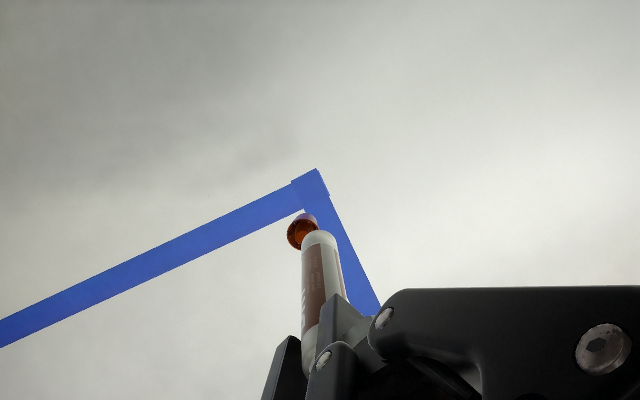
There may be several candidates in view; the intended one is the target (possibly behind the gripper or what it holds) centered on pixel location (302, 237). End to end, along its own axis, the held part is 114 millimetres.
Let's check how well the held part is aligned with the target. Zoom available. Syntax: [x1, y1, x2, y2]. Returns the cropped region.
[290, 180, 390, 280]
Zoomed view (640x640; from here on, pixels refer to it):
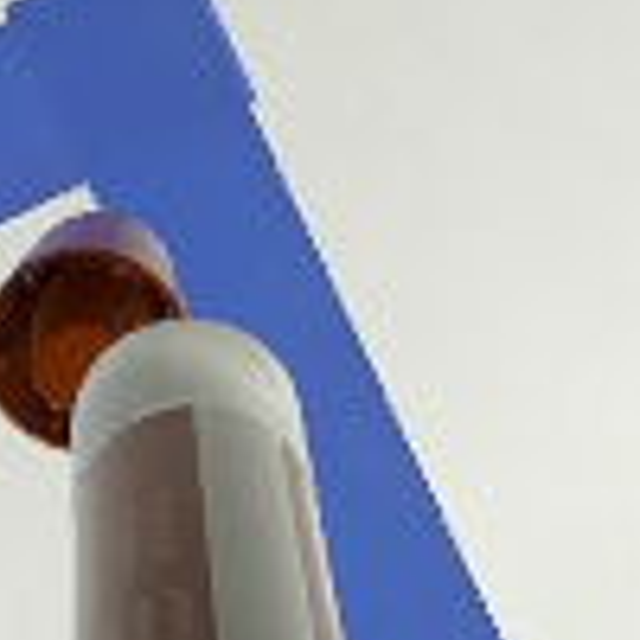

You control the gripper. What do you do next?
Tilt the held part's back end 4° left and 4° toward the camera, pivoting on its leading end. Move the held part 9 mm left and 5 mm away from the camera. Then slide it straight on.
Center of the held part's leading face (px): (186, 423)
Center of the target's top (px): (81, 369)
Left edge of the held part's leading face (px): (73, 409)
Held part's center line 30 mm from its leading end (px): (202, 597)
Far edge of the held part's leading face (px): (168, 526)
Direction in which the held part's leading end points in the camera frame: [-0.04, -0.29, 0.96]
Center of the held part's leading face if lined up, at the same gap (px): (60, 464)
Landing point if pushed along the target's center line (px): (194, 332)
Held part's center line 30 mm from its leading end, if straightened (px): (173, 563)
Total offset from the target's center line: 10 mm
